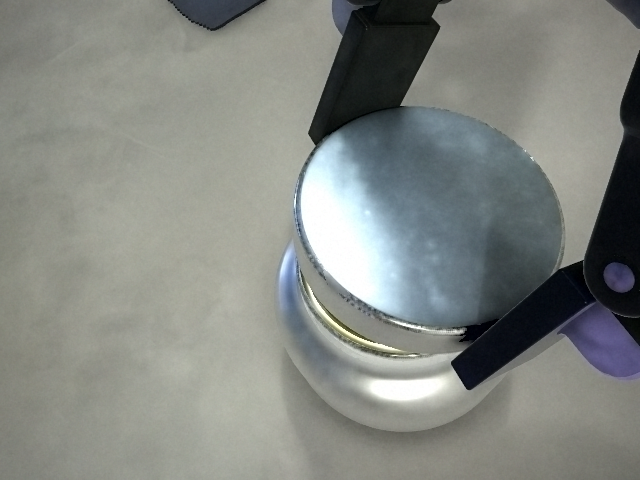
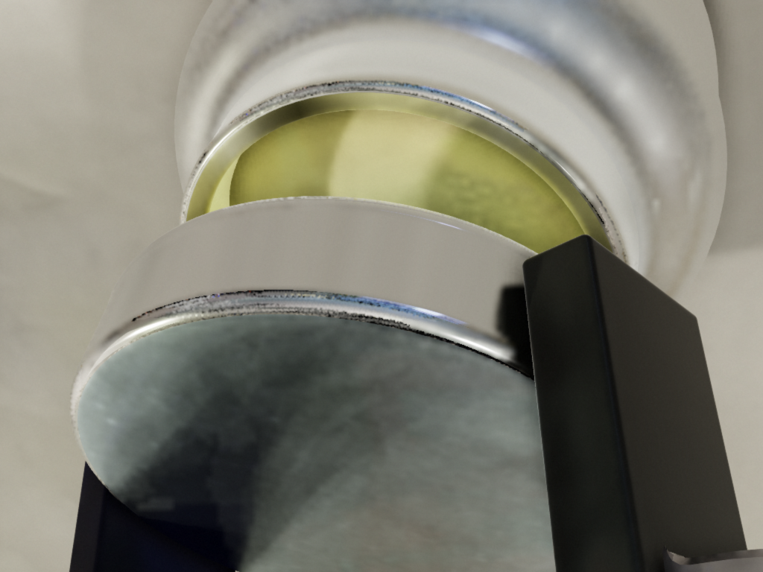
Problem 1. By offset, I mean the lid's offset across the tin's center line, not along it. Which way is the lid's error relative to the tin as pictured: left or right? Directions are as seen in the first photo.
Right

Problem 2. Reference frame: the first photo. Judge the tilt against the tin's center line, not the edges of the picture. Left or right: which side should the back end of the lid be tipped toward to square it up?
Left

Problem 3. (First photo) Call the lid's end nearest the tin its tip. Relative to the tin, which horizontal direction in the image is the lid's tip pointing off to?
Left

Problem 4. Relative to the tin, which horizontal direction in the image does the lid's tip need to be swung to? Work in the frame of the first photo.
Right

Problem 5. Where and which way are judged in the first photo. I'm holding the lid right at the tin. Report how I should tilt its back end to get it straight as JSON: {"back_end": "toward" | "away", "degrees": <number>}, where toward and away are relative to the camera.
{"back_end": "toward", "degrees": 4}

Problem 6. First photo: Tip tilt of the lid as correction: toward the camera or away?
As correction, the tip should be tilted 4° away from the camera.

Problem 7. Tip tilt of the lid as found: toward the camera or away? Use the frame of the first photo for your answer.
As found, the tip is tilted 4° toward the camera.
